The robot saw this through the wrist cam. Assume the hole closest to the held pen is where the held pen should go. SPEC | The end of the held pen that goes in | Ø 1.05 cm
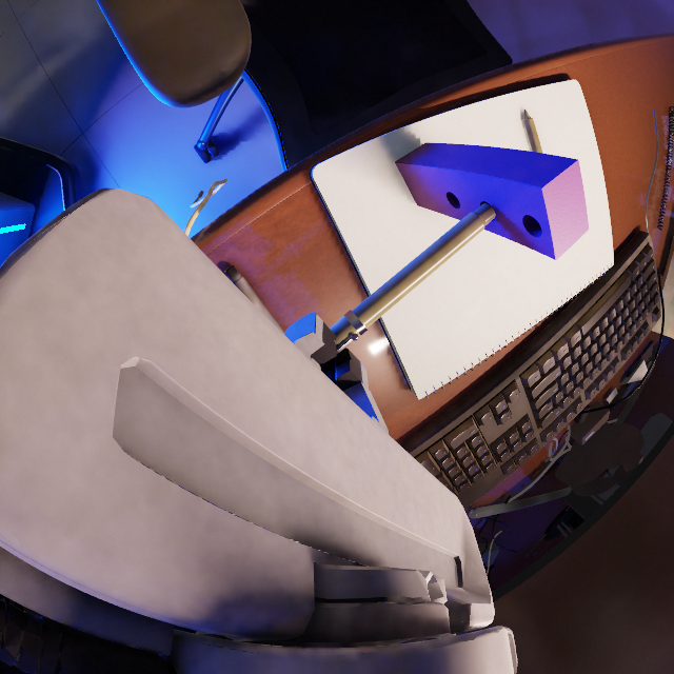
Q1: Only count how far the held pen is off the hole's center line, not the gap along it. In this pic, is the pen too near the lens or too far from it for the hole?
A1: Too near

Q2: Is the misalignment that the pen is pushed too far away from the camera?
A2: No

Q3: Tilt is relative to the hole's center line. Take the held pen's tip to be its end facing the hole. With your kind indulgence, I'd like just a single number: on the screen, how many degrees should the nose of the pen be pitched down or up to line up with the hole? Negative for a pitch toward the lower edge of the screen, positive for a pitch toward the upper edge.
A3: -3°

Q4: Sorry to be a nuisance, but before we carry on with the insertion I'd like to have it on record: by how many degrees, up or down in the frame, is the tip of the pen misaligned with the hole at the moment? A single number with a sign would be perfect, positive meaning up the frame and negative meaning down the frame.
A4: +3°
